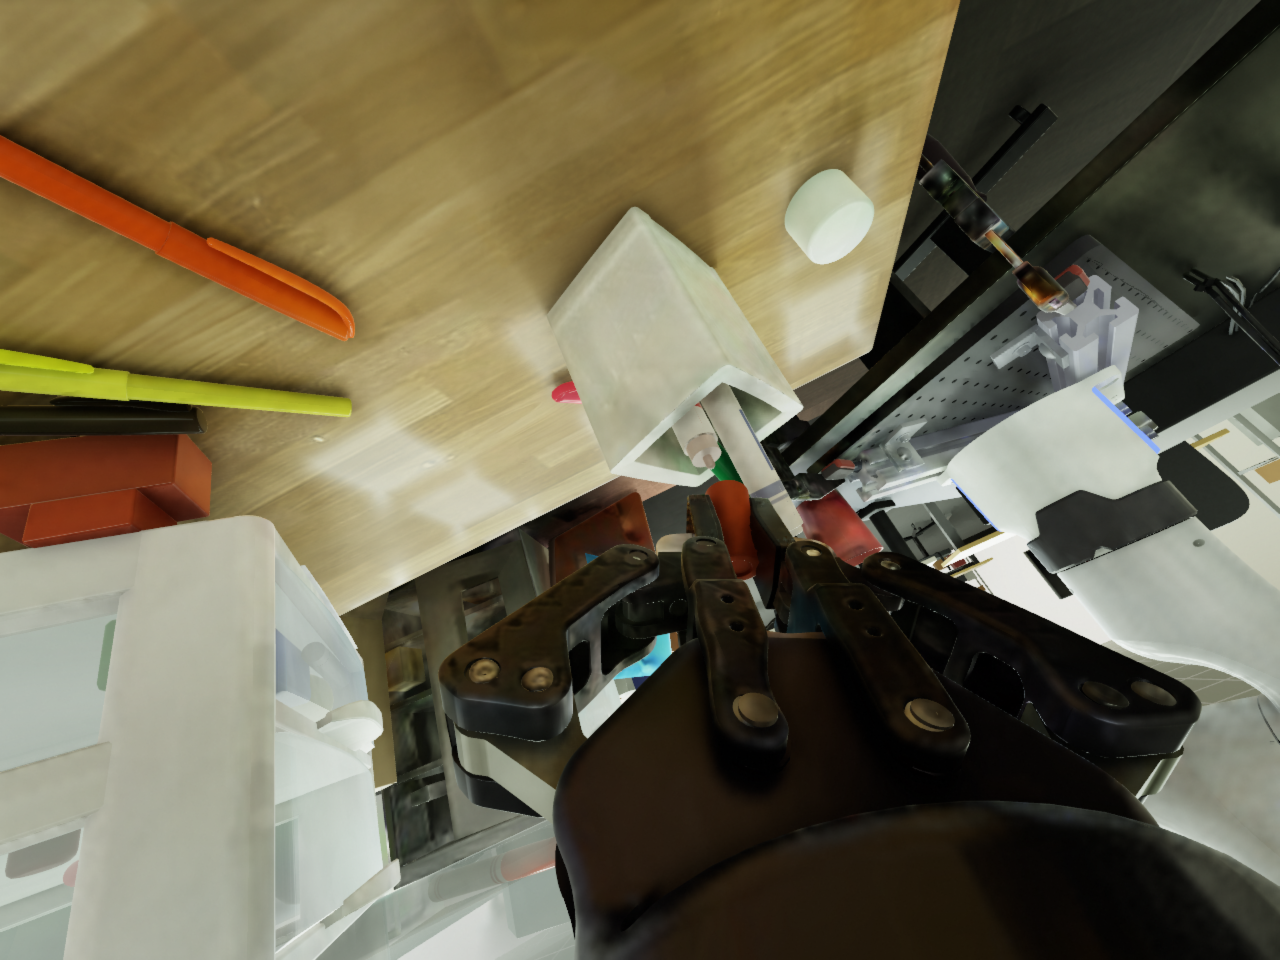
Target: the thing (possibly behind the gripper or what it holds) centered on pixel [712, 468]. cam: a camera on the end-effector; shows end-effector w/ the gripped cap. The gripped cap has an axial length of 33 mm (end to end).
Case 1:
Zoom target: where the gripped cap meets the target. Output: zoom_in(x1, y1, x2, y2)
zoom_in(670, 420, 820, 570)
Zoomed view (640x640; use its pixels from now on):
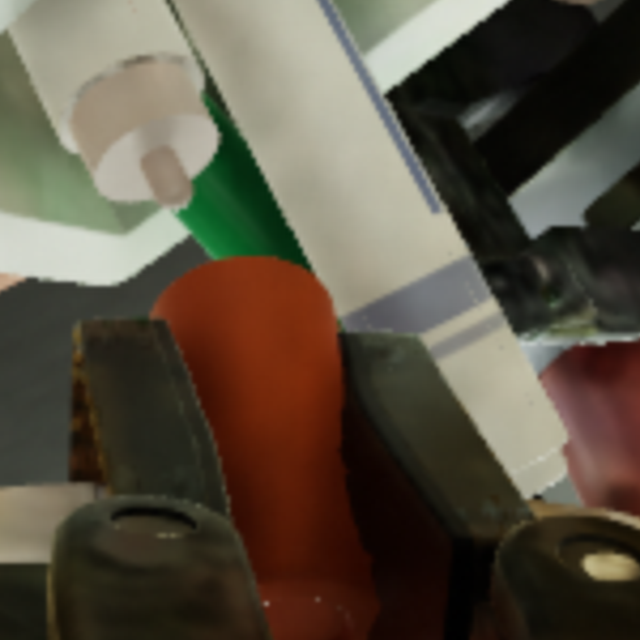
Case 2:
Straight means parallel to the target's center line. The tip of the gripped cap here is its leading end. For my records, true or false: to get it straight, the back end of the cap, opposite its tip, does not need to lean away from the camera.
False
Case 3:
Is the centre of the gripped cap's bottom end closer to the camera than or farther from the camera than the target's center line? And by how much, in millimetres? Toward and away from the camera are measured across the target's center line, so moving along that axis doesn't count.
0.2 mm closer
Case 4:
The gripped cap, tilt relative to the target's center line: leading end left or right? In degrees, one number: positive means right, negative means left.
12
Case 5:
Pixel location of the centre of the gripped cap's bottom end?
(240, 321)
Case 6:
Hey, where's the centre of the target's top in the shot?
(180, 205)
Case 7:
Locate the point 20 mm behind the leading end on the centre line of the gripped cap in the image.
(270, 500)
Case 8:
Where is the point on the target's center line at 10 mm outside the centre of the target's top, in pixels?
(229, 299)
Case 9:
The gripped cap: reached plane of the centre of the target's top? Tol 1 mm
no
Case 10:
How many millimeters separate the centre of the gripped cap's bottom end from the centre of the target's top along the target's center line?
12.3 mm
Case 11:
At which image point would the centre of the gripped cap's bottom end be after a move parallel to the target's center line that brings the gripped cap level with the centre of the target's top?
(180, 204)
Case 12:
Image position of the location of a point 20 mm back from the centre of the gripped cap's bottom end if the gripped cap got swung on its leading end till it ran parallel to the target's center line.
(346, 527)
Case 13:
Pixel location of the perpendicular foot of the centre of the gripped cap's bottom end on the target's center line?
(240, 322)
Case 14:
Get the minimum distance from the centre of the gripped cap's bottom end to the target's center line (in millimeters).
0.2
